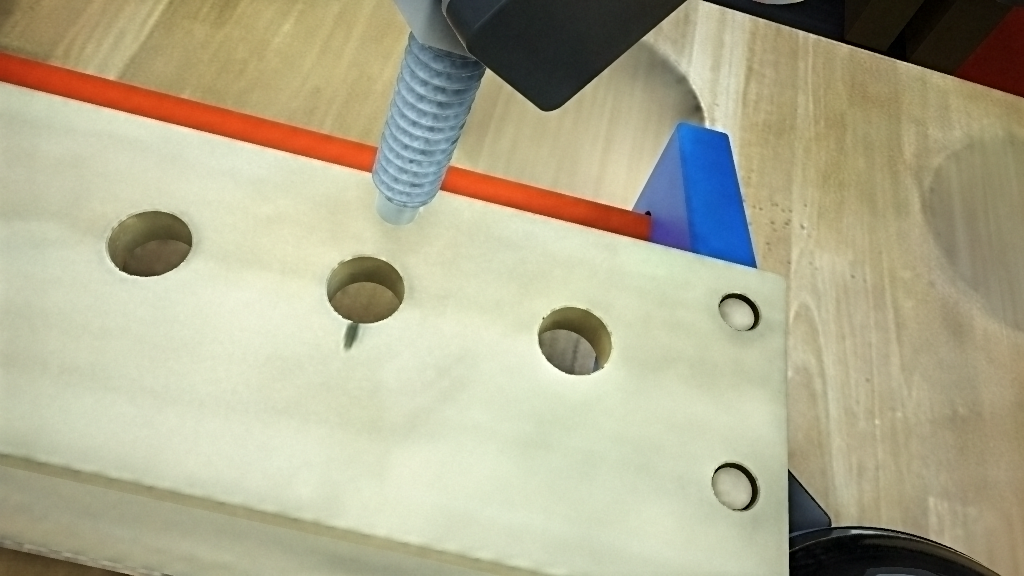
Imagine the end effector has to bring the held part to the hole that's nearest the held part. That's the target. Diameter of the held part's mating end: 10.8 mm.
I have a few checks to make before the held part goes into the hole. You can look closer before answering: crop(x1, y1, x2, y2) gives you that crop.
crop(120, 0, 550, 430)
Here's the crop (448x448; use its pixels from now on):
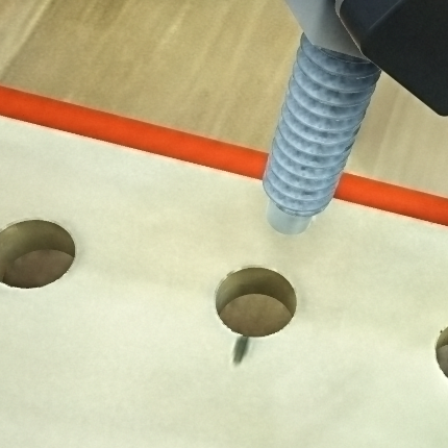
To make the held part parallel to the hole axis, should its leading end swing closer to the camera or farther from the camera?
Farther
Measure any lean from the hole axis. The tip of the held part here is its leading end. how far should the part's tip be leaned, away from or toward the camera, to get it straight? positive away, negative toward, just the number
+4°
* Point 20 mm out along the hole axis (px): (257, 238)
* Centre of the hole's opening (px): (256, 300)
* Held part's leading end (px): (287, 218)
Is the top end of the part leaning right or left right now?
Right
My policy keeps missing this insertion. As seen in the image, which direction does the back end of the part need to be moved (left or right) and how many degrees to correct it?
Left, 9 degrees
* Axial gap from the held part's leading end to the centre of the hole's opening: 21.0 mm
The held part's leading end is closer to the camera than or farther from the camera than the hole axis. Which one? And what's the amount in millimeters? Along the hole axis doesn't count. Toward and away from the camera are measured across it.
Farther, 3.5 mm
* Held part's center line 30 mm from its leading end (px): (333, 79)
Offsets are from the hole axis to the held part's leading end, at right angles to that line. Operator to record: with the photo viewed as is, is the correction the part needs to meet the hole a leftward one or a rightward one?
Leftward
